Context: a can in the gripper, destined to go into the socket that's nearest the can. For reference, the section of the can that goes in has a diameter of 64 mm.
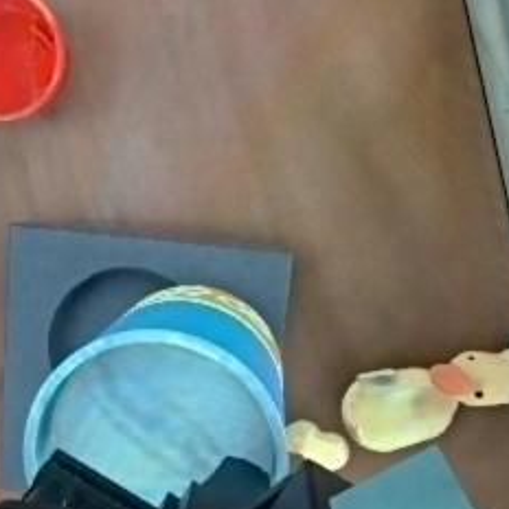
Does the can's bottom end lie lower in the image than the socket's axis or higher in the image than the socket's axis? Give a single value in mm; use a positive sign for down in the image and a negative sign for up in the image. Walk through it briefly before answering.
Leading end at (192, 373), socket at (129, 349)
Gap along the axis ≈ 17.8 mm
Pushed straight in, it lands at (198, 360)
Its miss has a component of 9.4 px down in the image
Scale that way ≈ 2.51 px/mm
Offset = 9.4 / 2.51 = 3.7 mm
Answer: 3.7
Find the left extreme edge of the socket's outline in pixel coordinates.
(48, 347)
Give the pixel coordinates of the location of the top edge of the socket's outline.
(127, 266)
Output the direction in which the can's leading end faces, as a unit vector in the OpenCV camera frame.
[0.09, -0.16, 0.98]
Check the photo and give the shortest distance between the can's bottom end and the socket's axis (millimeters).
27.5 mm
